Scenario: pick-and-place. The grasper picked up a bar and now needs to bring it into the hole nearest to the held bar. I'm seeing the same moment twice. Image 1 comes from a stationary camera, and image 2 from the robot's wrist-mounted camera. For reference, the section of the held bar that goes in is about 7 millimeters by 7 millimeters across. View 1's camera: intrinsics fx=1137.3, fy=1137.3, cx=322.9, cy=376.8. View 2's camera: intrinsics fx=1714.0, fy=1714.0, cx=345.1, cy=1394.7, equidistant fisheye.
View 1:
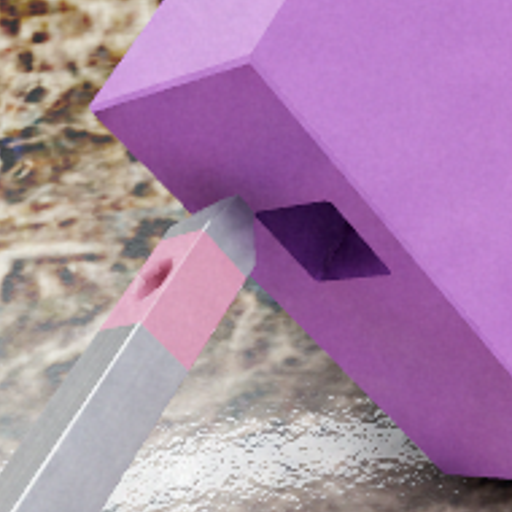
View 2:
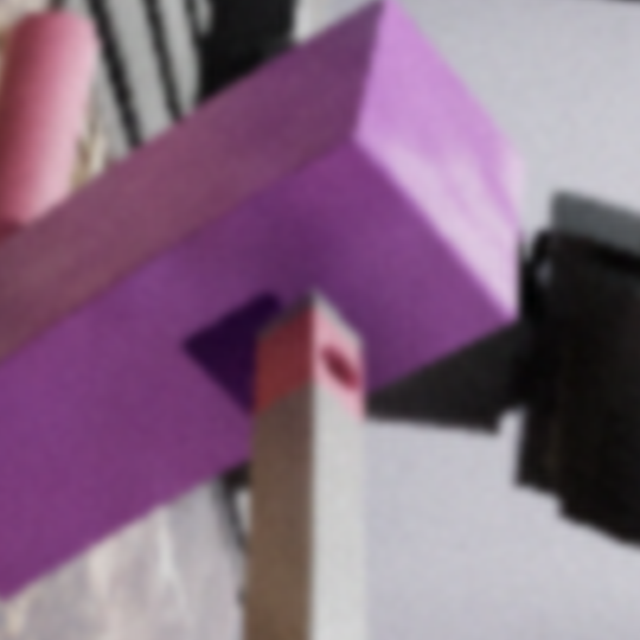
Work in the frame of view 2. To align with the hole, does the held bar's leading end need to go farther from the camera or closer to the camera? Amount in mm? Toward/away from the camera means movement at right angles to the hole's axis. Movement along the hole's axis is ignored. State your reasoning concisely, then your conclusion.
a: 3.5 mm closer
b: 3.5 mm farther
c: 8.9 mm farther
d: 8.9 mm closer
View 2: leading end at (309, 304), hole at (259, 355)
View 1: leading end at (239, 204), hole at (322, 243)
Let g be the gap along the axis, d the offset away from view 2's camera, and s the offset to the right in view 2
s ≈ 3.7 mm
In view 2 it looks -6.1 mm out along the axis: 0.57 g + 0.82 d - 0.01 s = -6.1
In view 1 it looks 0.6 mm out along the axis: 0.86 g - 0.06 d - 0.5 s = 0.6
Solving: g = 2.2 mm, d = -8.9 mm
Answer: c
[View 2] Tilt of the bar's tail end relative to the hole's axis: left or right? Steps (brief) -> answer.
Leading end at (309, 304)
30 mm back along its center line: (306, 489)
If it were straight, that would be at (271, 489)
The difference has a component of 34.0 px right
At about 11.97 px/mm, that's 34.0 / 11.97 = 2.8 mm
Its tail end leans asin(2.8 / 30) = 5° that way, so its leading end points left
Answer: Right
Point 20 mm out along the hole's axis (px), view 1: (238, 398)
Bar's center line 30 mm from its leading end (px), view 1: (87, 435)
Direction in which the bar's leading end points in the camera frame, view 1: [0.42, -0.76, 0.50]
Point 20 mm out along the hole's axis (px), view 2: (231, 472)
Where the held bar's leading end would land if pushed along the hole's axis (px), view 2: (312, 292)
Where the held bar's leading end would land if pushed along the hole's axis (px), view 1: (249, 188)
